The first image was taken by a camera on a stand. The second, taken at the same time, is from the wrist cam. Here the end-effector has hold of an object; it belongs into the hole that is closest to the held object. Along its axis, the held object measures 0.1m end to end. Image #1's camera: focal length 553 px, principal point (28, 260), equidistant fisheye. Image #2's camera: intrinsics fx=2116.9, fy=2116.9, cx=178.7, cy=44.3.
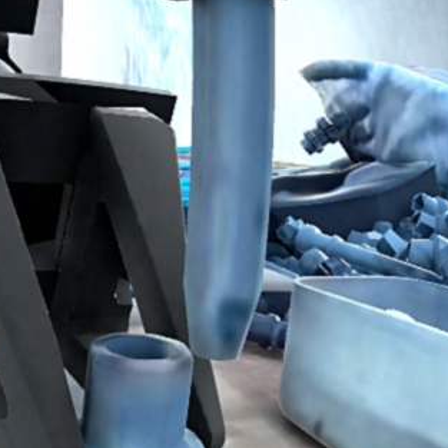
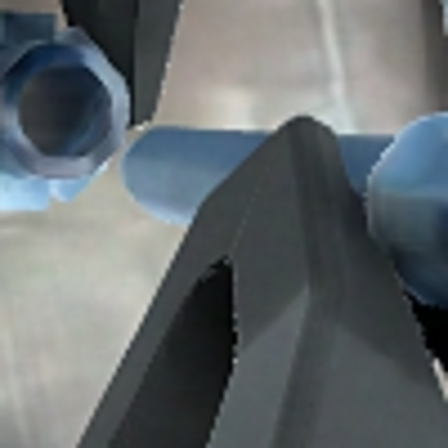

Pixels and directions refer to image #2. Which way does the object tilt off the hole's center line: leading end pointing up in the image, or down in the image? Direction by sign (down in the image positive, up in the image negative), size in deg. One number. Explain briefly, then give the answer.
Leading end at (148, 168)
50 mm back along its center line: (332, 190)
If it were straight, that would be at (336, 180)
The difference has a component of 9.7 px down in the image
At about 11.79 px/mm, that's 9.7 / 11.79 = 0.8 mm
Its tail end leans asin(0.8 / 50) = 1° that way, so its leading end points up in the image
Answer: -1
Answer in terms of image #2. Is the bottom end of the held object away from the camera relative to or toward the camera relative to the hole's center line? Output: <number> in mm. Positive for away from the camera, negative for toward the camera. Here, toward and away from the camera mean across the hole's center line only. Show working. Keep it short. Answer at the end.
Image #2: leading end at (148, 168), hole at (65, 110)
Image #1: leading end at (215, 352), hole at (141, 347)
Let g be the gap along the axis, d the offset away from image #2's camera, and s the offset downward in image #2
s ≈ 5.9 mm
In image #2 it looks 8.8 mm out along the axis: 0.28 g + 0.96 d - 0.04 s = 8.8
In image #1 it looks 0.1 mm out along the axis: 0.95 g + 0.07 d - 0.3 s = 0.1
Solving: g = 1.3 mm, d = 9.0 mm
Answer: 9.0
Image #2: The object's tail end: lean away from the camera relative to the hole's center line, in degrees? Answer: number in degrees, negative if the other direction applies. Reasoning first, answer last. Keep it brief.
If it were straight, the object would be seen about 19° from end-on
It's seen about 18° from end-on
Its tail end leans 19 - 18 = 1° toward the camera, so its leading end points away from the camera
Answer: -1
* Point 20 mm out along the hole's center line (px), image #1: (151, 205)
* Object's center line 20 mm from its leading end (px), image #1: (229, 201)
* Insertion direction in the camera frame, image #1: [-0.03, 0.99, 0.16]
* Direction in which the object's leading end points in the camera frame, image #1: [-0.03, 0.98, 0.18]
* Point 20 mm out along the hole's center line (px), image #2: (123, 109)
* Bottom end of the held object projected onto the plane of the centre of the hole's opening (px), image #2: (143, 168)
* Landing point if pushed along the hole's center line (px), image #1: (213, 361)
